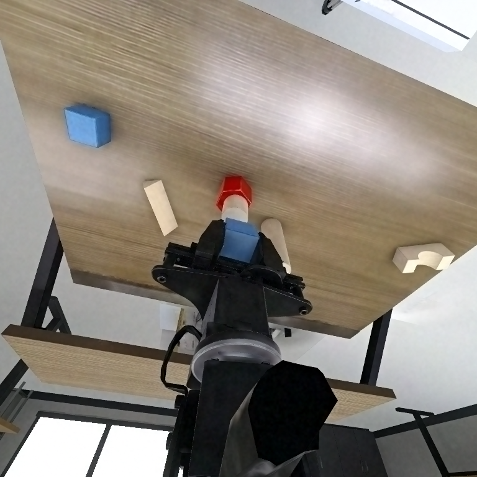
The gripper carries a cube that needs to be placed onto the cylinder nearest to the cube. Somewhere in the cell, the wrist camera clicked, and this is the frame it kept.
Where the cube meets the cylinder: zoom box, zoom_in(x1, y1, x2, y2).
zoom_in(190, 190, 290, 290)
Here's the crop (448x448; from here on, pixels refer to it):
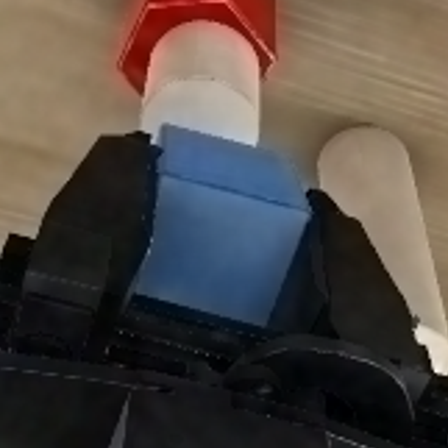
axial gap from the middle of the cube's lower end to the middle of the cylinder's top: 32.9 mm
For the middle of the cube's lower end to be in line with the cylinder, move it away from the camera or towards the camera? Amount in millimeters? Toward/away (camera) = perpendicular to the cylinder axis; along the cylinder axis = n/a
5.1 mm away
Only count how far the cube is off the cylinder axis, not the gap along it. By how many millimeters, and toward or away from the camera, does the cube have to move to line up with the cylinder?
5.1 mm away from the camera.
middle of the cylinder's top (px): (198, 130)
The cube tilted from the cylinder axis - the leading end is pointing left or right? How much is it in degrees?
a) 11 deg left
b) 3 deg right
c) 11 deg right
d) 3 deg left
d
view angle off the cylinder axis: 33 deg
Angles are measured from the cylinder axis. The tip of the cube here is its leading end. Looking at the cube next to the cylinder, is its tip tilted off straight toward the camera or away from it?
Its tip is tilted off away from the camera.
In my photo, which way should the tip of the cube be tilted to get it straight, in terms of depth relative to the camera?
Toward the camera
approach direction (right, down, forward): [0.04, -0.62, 0.78]
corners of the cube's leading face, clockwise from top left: (160, 118), (294, 155), (253, 270), (125, 237)
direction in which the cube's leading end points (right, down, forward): [-0.04, -0.41, 0.91]
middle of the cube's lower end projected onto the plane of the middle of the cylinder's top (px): (215, 113)
